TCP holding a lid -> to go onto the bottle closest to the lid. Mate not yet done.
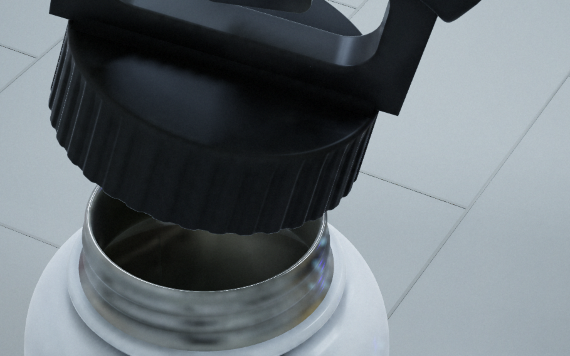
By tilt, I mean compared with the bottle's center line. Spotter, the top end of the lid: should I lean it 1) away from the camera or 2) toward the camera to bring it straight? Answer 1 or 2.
1

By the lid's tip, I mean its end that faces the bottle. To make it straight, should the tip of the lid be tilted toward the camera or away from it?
The tip should be tilted 2° toward the camera.

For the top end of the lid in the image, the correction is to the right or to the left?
left

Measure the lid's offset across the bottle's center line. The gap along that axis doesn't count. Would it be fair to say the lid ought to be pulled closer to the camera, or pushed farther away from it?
pushed

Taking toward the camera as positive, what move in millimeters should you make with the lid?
-13.4 mm

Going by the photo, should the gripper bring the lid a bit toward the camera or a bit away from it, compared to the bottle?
A bit away from the camera, 13.4 mm.
